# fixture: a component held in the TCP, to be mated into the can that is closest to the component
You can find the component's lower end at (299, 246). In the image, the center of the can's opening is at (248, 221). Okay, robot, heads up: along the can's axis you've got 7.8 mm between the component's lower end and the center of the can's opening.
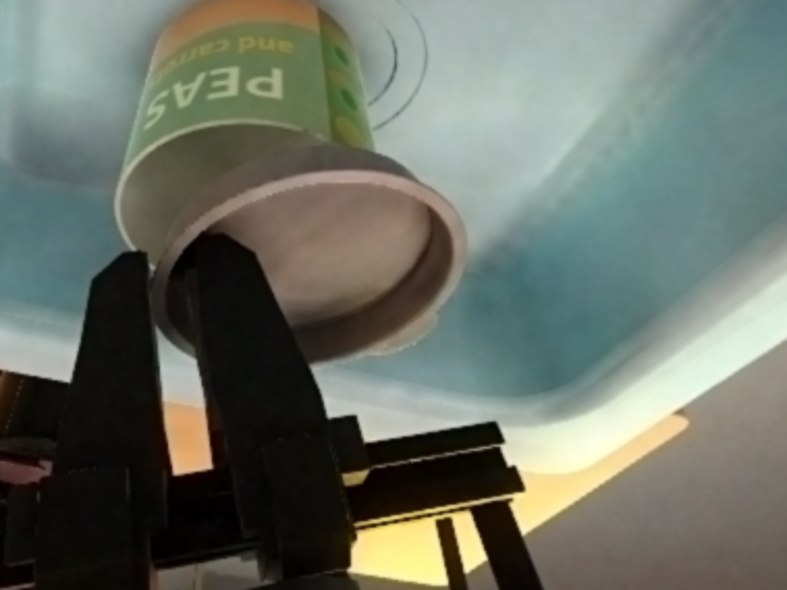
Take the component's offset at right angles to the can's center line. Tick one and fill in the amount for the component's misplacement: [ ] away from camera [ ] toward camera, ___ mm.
Toward camera, 1.4 mm
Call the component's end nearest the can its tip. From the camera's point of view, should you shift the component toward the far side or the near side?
The far side
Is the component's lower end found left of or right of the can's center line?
Right
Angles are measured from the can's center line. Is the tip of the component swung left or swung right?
It's swung left.
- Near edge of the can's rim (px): (245, 122)
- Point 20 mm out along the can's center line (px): (245, 297)
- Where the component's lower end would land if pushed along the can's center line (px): (298, 218)
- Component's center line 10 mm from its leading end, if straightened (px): (300, 285)
